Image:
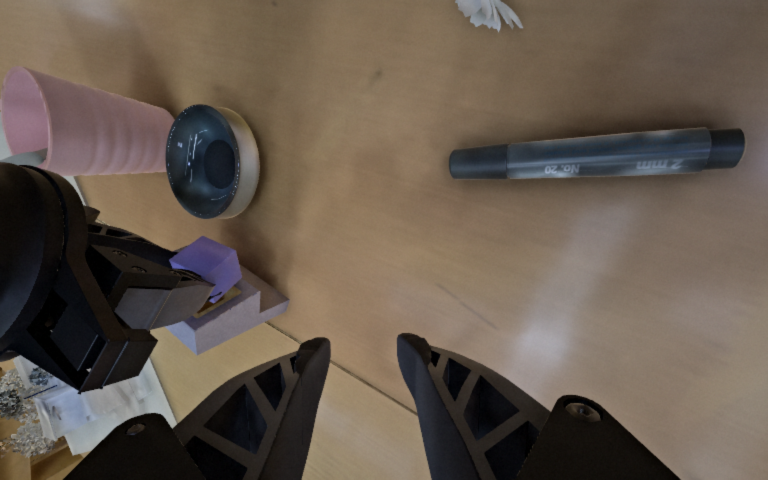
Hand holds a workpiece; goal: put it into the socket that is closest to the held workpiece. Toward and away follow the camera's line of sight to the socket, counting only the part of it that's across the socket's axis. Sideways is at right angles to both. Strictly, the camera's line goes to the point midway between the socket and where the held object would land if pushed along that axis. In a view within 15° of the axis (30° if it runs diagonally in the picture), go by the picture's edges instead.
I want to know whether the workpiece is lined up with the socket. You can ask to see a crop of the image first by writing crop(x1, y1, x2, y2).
crop(160, 190, 290, 320)
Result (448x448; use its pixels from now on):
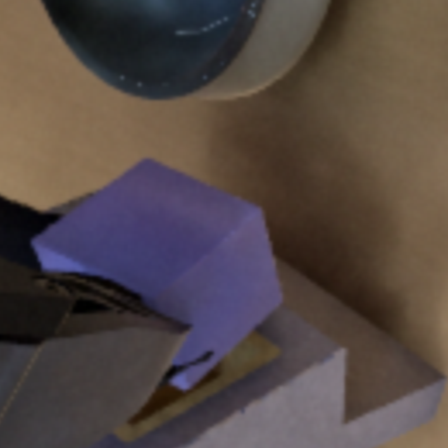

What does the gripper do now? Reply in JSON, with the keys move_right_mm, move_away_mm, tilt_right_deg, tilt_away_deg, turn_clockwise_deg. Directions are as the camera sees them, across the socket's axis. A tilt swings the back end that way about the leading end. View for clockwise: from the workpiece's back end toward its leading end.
{"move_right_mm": -6.1, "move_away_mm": -0.5, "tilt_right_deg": 9, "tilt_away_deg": 5, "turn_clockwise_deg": 10}

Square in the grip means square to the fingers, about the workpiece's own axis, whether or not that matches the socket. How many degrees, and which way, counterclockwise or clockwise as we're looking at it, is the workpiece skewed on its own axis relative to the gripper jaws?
10 degrees counterclockwise

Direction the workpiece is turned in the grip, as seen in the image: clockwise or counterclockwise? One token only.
counterclockwise

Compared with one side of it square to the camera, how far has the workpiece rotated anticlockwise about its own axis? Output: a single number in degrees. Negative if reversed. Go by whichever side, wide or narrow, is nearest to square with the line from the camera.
34

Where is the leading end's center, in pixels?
(181, 318)

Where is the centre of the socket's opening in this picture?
(150, 349)

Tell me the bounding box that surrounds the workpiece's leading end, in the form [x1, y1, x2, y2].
[70, 249, 285, 394]

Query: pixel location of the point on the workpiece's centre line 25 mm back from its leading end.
(154, 235)

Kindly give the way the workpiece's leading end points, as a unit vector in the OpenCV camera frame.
[-0.14, 0.73, 0.67]

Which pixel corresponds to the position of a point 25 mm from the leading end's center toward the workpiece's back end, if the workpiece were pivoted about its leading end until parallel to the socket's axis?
(175, 225)

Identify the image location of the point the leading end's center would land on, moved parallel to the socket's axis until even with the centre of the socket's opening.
(182, 343)
